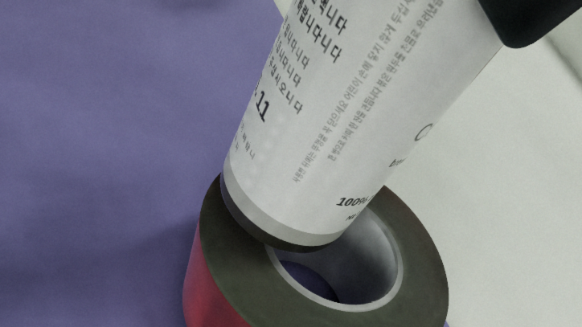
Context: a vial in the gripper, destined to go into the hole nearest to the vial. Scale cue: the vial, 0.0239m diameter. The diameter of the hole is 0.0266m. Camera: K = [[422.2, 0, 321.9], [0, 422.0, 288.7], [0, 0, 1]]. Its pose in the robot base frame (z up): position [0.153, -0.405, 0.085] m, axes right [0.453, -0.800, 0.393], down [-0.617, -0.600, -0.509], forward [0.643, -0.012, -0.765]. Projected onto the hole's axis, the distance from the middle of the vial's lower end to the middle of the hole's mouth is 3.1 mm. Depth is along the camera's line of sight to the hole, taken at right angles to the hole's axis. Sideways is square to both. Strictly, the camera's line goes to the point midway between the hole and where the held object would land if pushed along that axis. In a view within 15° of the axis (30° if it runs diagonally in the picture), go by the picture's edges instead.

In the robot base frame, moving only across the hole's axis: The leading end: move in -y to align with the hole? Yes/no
yes

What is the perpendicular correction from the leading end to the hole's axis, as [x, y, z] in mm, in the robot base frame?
[3.6, -12.3, 0.0]

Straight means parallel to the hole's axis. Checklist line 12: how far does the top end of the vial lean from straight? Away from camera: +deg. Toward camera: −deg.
2.2°

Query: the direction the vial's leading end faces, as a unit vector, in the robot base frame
[-0.05, 0.07, -1.00]

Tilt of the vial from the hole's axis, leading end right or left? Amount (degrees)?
left, 4.5 deg

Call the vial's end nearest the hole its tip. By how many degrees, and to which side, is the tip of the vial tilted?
4.5° to the left
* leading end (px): (281, 203)
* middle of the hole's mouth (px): (336, 243)
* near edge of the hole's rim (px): (312, 292)
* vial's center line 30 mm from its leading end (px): (373, 55)
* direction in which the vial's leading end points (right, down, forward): [-0.47, 0.49, 0.73]
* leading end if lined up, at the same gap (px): (343, 233)
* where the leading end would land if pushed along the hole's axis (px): (276, 214)
